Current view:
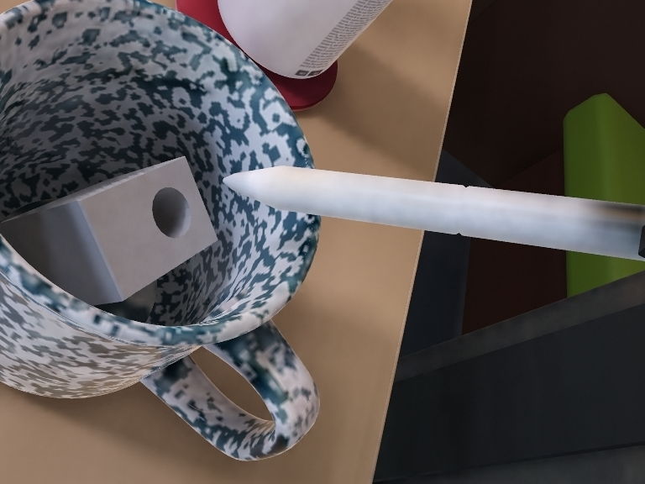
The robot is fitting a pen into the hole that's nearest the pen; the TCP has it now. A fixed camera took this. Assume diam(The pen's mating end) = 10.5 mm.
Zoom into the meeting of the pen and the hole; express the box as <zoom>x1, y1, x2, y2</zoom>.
<zoom>60, 0, 390, 330</zoom>
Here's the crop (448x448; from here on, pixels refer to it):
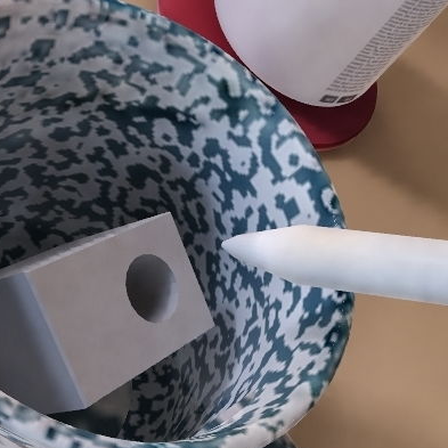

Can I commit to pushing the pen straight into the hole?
No. Swing the pen's back end 18° toward the top of the picture and 6° toward the viewer, pivoting on its leading end. Move the pen 4.8 mm toward the bottom of the picture and 4.1 mm away from the viewer. Then push it straight in.

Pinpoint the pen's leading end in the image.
(223, 244)

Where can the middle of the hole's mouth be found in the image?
(152, 288)

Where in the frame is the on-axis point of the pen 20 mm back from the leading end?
(321, 257)

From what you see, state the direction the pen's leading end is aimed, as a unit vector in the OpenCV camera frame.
[-0.91, -0.14, 0.38]

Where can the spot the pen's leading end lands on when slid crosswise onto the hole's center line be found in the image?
(243, 266)

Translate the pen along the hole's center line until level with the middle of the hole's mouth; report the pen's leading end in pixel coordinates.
(131, 269)

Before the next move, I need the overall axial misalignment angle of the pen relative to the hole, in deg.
19
